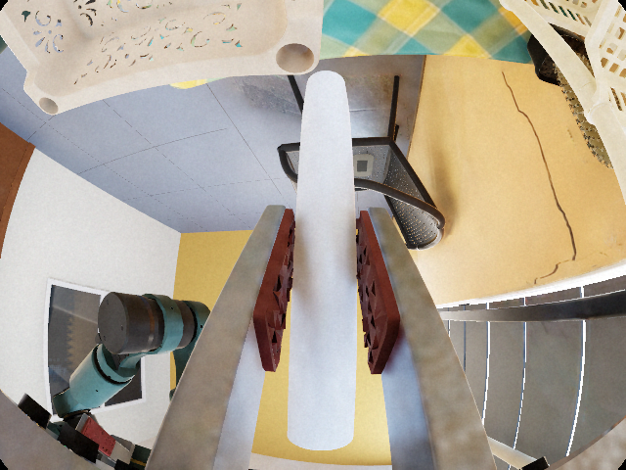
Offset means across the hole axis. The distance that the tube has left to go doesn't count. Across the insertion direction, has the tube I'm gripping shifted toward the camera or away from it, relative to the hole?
It has shifted away from the camera.
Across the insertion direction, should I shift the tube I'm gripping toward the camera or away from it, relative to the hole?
I should shift it toward the camera.
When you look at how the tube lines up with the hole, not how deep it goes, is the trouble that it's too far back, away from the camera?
Yes
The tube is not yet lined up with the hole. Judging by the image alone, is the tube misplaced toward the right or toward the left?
Toward the right
